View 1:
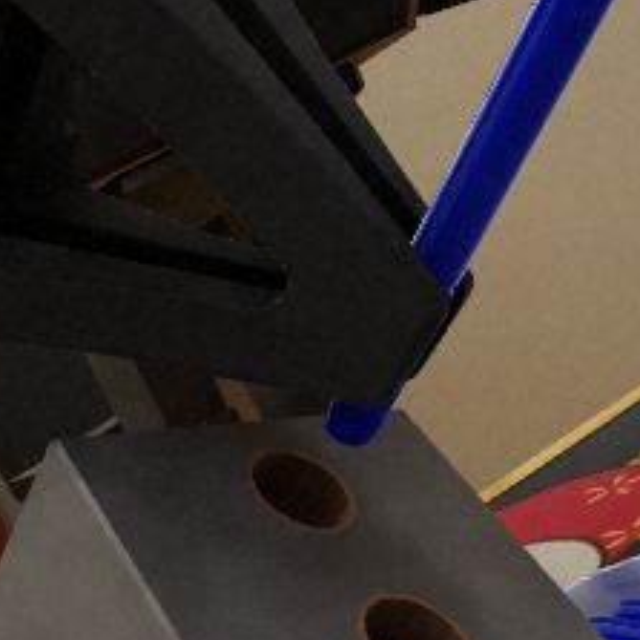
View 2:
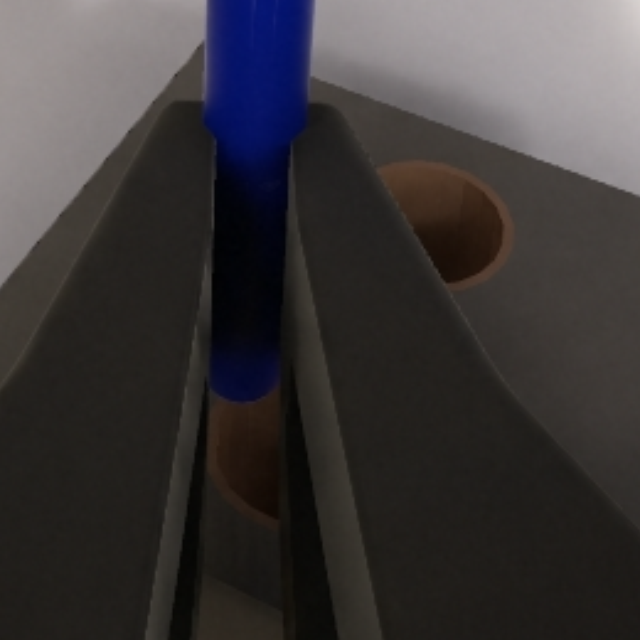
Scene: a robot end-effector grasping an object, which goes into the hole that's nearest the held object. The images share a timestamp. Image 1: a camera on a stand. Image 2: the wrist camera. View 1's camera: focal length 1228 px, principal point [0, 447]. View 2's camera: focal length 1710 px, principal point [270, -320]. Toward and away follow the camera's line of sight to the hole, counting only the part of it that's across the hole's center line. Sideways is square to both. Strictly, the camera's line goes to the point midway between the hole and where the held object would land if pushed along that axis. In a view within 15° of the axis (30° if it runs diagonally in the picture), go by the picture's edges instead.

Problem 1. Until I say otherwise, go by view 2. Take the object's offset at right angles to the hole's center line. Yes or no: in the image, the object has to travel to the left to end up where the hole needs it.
No
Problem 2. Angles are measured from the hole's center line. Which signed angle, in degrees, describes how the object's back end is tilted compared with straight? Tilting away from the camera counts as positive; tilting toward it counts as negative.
-4°
